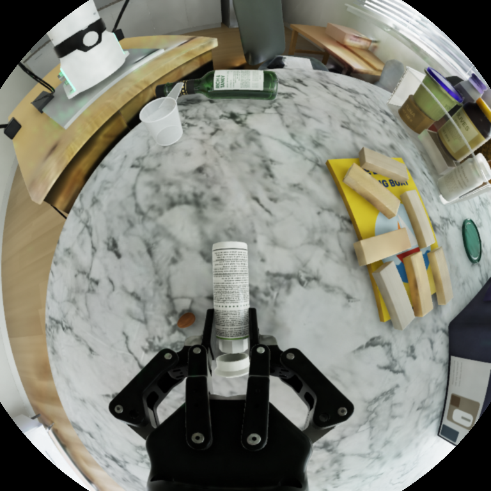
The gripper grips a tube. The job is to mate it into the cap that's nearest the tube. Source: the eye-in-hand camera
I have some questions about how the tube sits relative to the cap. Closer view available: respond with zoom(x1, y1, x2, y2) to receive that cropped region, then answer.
zoom(160, 230, 330, 400)
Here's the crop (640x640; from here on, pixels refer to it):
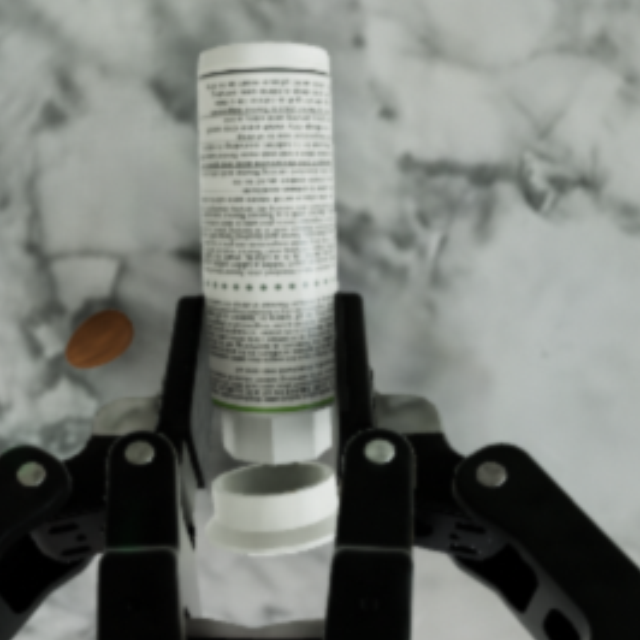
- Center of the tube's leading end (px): (277, 446)
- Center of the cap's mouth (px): (272, 478)
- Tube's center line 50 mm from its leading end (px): (268, 227)
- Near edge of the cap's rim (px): (274, 494)
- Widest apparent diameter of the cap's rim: 107 px
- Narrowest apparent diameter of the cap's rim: 30 px
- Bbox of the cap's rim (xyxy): [219, 462, 325, 495]
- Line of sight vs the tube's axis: 70°
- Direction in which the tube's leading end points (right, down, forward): [0.03, 0.99, -0.16]
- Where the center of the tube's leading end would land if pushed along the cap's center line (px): (283, 487)

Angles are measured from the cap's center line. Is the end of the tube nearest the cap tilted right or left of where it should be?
left

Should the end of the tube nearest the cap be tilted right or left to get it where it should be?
right

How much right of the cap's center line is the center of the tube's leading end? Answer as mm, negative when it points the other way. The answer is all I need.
2.1

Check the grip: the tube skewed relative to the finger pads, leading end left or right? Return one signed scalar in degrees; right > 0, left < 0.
1

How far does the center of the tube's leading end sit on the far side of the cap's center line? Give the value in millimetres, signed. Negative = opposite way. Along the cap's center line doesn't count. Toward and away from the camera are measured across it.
-8.7

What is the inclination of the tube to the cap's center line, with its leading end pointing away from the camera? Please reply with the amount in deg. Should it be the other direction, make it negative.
6
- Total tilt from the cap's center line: 7°
